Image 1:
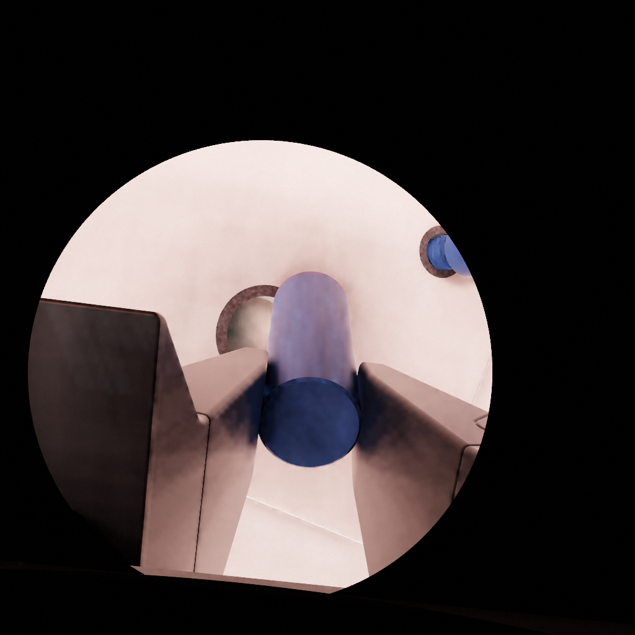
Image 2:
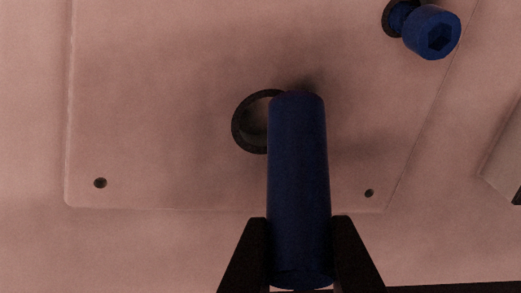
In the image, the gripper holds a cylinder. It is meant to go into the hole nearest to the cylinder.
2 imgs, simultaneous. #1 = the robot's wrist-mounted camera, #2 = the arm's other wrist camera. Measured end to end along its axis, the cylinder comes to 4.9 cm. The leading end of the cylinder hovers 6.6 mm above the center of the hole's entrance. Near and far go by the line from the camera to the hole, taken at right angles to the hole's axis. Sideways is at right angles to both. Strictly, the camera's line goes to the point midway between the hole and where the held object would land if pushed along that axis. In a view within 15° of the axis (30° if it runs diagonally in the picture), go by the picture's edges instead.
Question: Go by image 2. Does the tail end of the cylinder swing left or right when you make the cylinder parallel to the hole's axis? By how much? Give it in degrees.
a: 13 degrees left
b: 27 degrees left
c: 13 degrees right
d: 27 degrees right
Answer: d

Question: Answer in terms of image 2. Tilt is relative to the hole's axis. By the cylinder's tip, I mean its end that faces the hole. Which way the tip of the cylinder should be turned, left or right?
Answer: It should be turned to the left.

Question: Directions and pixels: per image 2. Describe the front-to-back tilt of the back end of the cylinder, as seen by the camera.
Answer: Leaning away from the camera

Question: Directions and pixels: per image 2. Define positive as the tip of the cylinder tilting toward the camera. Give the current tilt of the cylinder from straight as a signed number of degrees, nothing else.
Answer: 17

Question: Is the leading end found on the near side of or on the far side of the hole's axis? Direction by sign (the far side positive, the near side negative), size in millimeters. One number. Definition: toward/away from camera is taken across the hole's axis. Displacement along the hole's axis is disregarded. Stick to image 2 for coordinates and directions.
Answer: -3.4

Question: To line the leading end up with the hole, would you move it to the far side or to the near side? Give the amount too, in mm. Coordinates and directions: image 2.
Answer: far side, 3.4 mm
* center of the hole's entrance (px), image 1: (265, 335)
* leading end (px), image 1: (310, 305)
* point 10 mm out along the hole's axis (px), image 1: (280, 336)
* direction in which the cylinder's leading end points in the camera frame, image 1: [-0.01, -0.38, 0.92]
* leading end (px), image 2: (296, 106)
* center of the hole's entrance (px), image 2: (267, 123)
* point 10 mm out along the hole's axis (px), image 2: (276, 139)
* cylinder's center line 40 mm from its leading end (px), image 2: (300, 242)
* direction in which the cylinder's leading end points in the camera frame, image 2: [0.02, -0.85, 0.52]
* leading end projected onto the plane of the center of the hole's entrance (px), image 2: (288, 96)
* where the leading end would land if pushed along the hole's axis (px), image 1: (299, 306)

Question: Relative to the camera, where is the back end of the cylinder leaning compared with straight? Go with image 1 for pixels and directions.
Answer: Toward the camera

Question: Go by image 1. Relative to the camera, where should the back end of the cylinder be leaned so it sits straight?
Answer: Away from the camera
